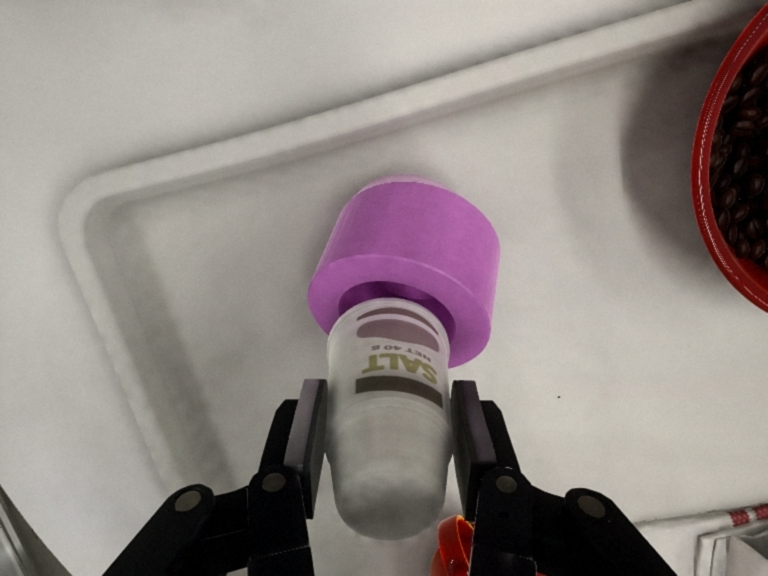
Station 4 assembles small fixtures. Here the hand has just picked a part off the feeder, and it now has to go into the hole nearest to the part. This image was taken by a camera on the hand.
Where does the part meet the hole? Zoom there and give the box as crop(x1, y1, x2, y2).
crop(110, 166, 520, 576)
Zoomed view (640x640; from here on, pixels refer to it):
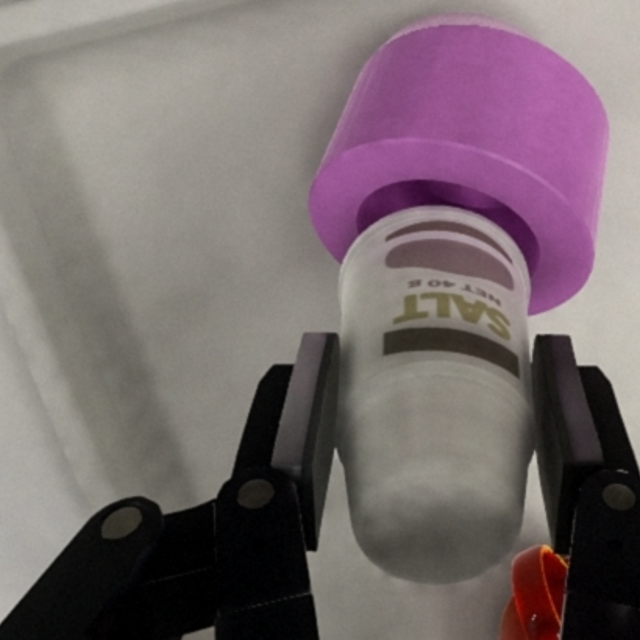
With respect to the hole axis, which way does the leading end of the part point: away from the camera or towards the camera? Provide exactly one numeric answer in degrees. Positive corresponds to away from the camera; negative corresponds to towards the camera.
25
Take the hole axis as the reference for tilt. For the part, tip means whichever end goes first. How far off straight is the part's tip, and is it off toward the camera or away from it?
25°, away from the camera
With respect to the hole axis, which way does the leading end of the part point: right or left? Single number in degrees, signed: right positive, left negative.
-9
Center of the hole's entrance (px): [446, 242]
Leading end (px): [434, 287]
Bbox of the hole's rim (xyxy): [356, 180, 539, 295]
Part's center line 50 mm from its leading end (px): [435, 442]
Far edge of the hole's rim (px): [433, 289]
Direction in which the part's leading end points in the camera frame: [0.00, -0.46, 0.89]
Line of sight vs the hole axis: 55 degrees
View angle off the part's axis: 35 degrees
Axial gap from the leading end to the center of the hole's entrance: 13.1 mm
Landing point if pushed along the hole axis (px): [446, 244]
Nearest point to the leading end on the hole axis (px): [434, 285]
